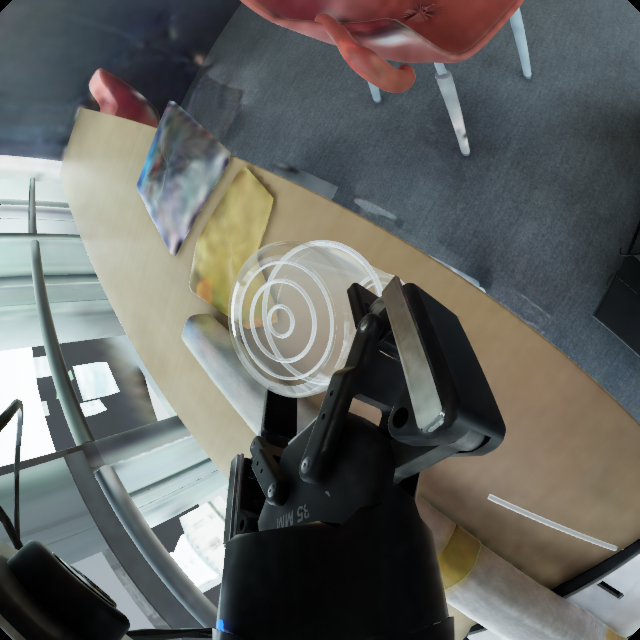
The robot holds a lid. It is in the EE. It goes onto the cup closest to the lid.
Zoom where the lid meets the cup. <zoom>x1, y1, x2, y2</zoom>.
<zoom>190, 170, 450, 430</zoom>
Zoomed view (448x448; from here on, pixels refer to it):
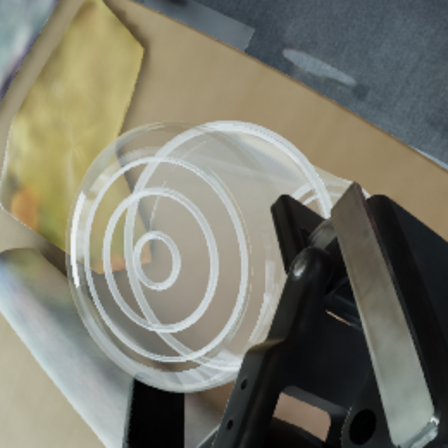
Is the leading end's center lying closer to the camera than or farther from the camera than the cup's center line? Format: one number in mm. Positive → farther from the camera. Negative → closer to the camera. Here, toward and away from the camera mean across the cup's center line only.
+11.0
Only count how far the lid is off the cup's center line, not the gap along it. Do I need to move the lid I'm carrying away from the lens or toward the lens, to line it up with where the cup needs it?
I need to move it toward the lens.
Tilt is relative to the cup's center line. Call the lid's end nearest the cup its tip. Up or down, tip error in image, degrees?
Up 2°
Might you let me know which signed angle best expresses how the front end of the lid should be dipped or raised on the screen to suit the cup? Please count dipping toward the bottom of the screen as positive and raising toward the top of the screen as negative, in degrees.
+2°
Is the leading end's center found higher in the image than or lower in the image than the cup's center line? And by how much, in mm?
1.8 mm lower
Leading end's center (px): (170, 258)
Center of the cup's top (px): (216, 247)
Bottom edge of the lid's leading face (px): (189, 389)
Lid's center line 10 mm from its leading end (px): (152, 261)
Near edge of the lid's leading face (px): (293, 243)
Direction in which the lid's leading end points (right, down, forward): [0.53, -0.11, 0.84]
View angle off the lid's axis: 38°
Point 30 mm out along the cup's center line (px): (164, 253)
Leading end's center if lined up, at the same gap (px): (194, 250)
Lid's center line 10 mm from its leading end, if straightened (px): (152, 260)
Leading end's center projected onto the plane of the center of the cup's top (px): (192, 255)
